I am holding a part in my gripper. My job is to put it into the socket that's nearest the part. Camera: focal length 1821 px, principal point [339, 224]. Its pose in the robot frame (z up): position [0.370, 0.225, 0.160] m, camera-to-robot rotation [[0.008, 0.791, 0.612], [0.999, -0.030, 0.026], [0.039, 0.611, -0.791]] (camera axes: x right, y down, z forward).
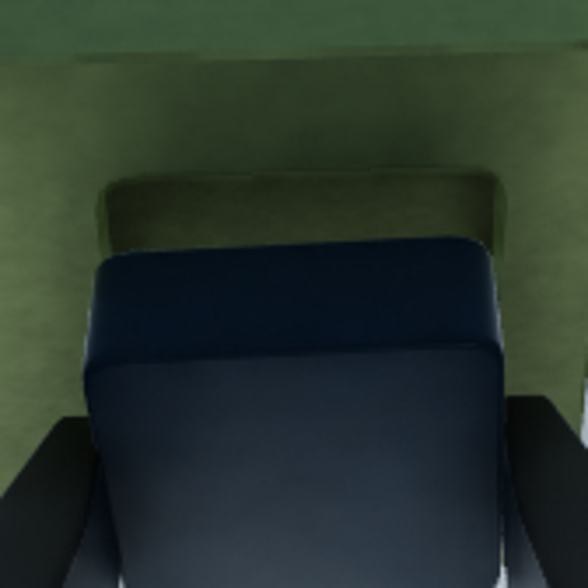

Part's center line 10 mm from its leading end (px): [303, 470]
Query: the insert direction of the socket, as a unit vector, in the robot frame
[0.00, 0.00, -1.00]
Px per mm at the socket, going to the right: 11.5
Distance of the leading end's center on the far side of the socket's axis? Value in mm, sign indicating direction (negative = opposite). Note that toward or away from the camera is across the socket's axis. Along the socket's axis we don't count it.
0
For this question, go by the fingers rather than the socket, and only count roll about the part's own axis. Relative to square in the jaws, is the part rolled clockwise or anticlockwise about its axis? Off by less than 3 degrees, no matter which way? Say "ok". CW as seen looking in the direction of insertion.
ok
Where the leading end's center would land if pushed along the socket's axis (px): [300, 332]
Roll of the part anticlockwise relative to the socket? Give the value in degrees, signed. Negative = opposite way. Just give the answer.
2.3
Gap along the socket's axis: 6 mm
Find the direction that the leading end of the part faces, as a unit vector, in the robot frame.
[-0.06, 0.02, -1.00]
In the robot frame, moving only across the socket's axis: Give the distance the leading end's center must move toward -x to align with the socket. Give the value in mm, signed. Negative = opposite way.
0
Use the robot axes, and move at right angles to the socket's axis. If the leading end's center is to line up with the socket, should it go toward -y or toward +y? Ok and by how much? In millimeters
0 mm
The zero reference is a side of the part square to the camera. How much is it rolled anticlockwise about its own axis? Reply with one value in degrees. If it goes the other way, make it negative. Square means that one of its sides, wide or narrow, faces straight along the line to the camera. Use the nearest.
3.1
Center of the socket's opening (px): [304, 329]
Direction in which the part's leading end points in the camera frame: [-0.02, -0.66, 0.75]
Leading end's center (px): [302, 380]
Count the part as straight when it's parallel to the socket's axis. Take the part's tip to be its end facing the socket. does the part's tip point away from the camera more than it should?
no
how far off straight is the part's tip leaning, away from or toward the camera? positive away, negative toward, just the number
-3.6°
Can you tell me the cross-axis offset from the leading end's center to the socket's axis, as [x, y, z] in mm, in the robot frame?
[-0.3, 0.4, 0.0]
